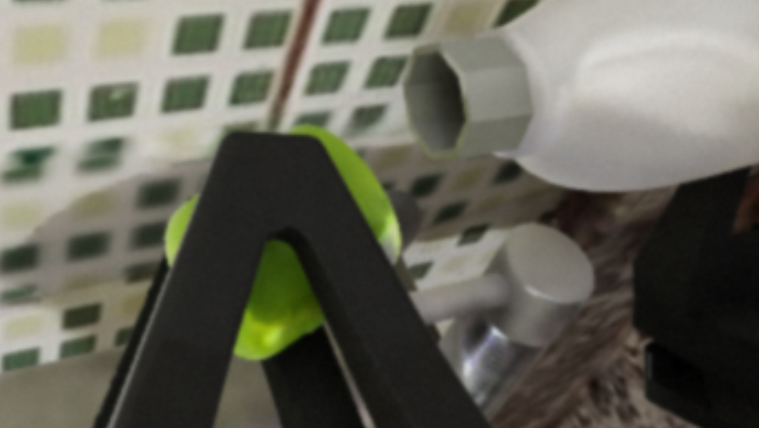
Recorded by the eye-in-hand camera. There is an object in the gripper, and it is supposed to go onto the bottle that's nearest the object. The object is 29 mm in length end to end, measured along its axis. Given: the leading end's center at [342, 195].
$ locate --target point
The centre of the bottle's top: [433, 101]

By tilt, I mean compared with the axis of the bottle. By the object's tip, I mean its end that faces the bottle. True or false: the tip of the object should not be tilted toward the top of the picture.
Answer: True
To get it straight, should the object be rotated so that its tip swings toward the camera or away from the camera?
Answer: Toward the camera
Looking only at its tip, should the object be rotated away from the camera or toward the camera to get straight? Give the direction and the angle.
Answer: Toward the camera, 5°
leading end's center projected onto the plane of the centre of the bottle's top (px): [446, 177]
